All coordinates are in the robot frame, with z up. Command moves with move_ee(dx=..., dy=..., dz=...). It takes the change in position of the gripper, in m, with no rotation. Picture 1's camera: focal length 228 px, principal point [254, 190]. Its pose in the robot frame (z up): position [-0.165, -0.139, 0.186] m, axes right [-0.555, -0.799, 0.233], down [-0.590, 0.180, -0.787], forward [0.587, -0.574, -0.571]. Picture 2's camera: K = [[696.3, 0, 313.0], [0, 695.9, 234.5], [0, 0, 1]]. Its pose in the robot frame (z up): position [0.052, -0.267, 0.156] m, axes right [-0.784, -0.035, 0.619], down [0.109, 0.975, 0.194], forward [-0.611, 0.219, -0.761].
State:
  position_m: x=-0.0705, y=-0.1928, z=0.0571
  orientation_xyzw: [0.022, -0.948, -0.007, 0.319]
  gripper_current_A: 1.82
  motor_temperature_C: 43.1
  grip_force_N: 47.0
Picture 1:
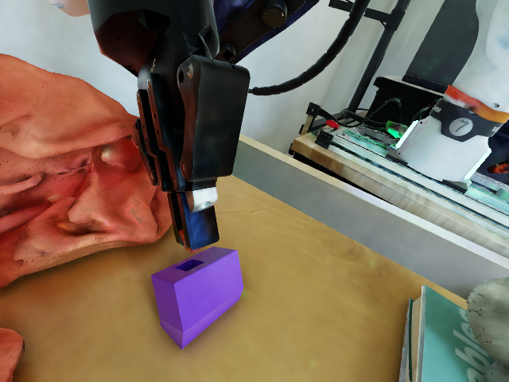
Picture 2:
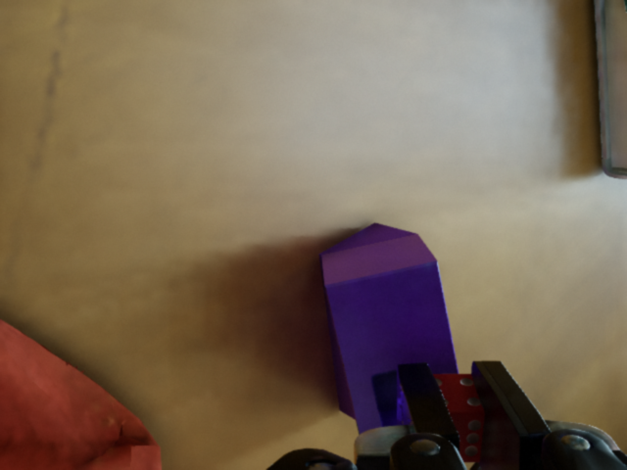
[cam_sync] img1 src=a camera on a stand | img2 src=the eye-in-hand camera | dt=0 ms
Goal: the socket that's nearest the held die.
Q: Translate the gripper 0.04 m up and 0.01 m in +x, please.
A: move_ee(dx=0.0100, dy=0.0000, dz=0.0400)
